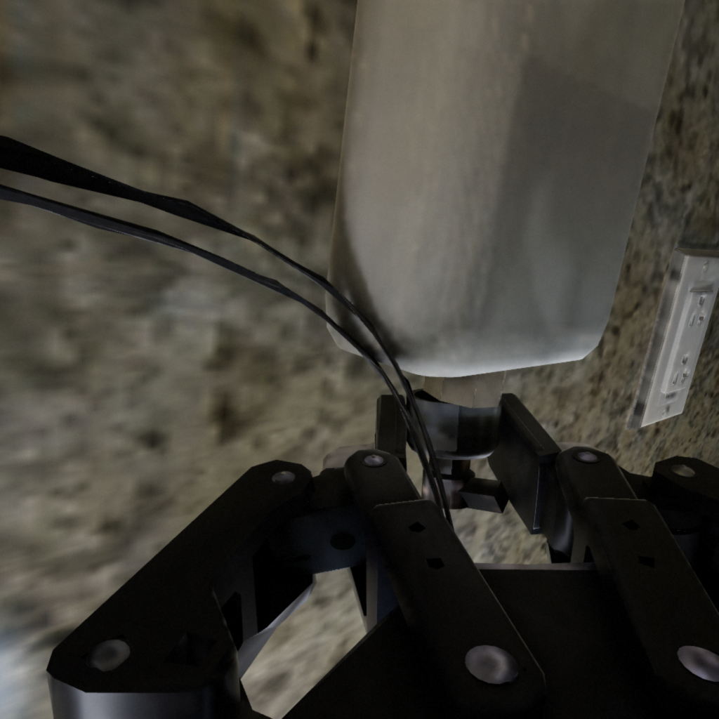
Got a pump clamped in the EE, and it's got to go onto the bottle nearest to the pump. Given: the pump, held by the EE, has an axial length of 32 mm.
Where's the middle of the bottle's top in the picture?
(462, 393)
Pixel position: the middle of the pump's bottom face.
(453, 393)
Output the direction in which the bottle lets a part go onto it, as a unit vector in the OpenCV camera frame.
[0.13, -0.95, -0.27]
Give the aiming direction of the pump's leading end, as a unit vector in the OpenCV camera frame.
[0.04, -0.99, -0.16]
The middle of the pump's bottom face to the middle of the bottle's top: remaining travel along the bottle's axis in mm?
3.9 mm
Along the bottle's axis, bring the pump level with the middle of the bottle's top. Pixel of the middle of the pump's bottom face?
(456, 379)
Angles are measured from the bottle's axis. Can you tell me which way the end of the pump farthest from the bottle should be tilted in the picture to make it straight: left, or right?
Left
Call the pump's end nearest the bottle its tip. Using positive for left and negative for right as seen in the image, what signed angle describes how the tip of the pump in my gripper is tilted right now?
6°
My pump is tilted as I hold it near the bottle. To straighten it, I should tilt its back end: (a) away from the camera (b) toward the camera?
a
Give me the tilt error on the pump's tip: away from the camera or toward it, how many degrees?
Away from the camera, 5°
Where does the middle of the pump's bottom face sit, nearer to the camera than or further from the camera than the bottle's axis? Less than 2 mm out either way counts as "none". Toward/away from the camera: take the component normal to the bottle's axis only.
further
